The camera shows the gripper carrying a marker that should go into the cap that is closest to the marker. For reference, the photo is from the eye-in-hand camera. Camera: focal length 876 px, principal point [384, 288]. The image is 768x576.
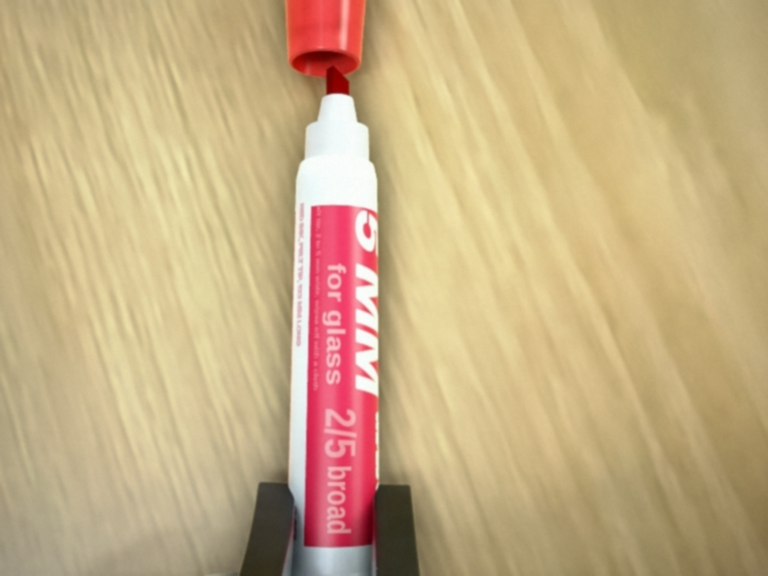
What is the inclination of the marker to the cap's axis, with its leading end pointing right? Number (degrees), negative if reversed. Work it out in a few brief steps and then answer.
Leading end at [334, 68]
50 mm back along its center line: [331, 308]
If it were straight, that would be at [331, 308]
The difference has a component of 0.6 px right
At about 5.05 px/mm, that's 0.6 / 5.05 = 0.1 mm
Its rear end leans asin(0.1 / 50) = 0° that way
So: 0
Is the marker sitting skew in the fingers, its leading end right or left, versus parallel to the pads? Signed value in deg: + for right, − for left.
-1
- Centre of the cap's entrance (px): [324, 63]
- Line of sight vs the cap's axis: 67 degrees
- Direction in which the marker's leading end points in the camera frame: [0.00, -0.99, 0.15]
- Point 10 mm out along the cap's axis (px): [323, 109]
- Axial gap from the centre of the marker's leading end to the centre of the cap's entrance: 1.1 mm
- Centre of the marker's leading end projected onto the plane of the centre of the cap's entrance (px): [334, 63]
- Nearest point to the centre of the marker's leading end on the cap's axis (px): [324, 68]
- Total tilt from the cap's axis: 0 degrees
